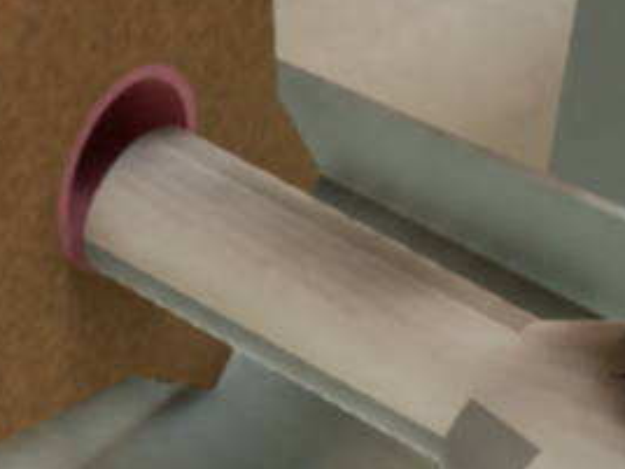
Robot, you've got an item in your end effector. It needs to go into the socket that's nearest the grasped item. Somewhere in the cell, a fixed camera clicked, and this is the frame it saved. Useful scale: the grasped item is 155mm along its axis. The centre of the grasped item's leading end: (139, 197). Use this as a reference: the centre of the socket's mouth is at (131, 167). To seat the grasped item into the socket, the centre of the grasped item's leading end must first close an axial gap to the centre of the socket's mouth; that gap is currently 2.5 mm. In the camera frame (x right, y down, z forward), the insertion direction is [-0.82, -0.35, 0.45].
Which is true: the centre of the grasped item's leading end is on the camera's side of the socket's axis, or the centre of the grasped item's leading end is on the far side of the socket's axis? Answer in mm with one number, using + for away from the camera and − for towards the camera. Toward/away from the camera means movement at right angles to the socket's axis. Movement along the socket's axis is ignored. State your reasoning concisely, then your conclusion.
Leading end at (139, 197), socket at (131, 167)
Gap along the axis ≈ 2.5 mm
Pushed straight in, it lands at (119, 189)
Its miss has a component of 2.2 px towards the camera
Scale that way ≈ 4.96 px/mm
Offset = 2.2 / 4.96 = 0.4 mm
=> -0.4

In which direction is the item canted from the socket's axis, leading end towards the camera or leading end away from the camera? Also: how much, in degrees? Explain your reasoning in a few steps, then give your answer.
Leading end at (139, 197)
30 mm back along its center line: (398, 346)
If it were straight, that would be at (414, 319)
The difference has a component of 1.7 px towards the camera
At about 3.23 px/mm, that's 1.7 / 3.23 = 0.5 mm
Its rear end leans asin(0.5 / 30) = 1° that way, so its leading end points away from the camera
=> 1° away

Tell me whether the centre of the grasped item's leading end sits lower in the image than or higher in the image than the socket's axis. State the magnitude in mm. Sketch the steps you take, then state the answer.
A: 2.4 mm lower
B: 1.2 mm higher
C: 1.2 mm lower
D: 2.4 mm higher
Leading end at (139, 197), socket at (131, 167)
Gap along the axis ≈ 2.5 mm
Pushed straight in, it lands at (119, 189)
Its miss has a component of 24.6 px down in the image
Scale that way ≈ 10.15 px/mm
Offset = 24.6 / 10.15 = 2.4 mm
=> A

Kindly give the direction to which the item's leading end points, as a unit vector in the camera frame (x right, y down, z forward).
[-0.77, -0.43, 0.46]
